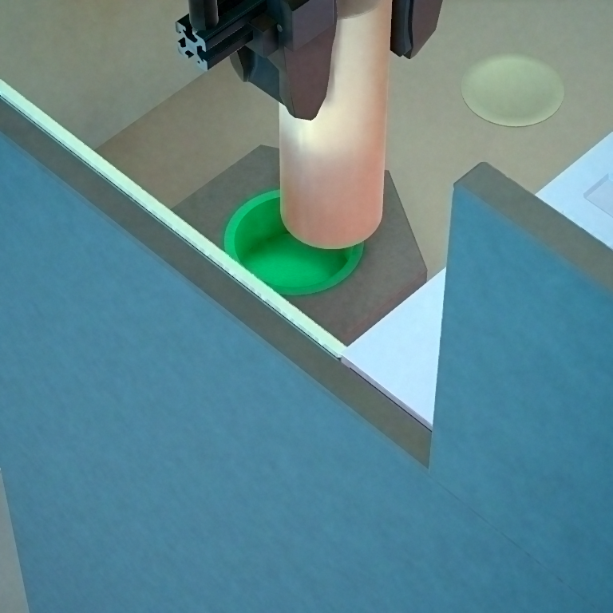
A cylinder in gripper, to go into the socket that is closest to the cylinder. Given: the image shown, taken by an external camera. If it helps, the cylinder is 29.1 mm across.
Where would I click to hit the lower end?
[331, 210]
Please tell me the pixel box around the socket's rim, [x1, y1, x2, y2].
[234, 195, 353, 287]
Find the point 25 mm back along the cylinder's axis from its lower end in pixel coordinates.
[332, 150]
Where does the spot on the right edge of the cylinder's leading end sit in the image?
[382, 210]
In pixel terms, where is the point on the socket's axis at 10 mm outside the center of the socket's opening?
[293, 218]
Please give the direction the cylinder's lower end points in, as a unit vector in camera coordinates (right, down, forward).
[0.00, 0.62, 0.78]
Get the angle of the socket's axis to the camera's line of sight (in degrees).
40
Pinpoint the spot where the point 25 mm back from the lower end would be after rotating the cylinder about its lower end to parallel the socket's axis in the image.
[332, 150]
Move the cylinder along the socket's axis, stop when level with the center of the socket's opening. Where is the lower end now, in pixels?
[330, 240]
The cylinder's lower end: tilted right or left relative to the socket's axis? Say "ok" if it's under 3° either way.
ok
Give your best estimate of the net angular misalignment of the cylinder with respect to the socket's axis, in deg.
0
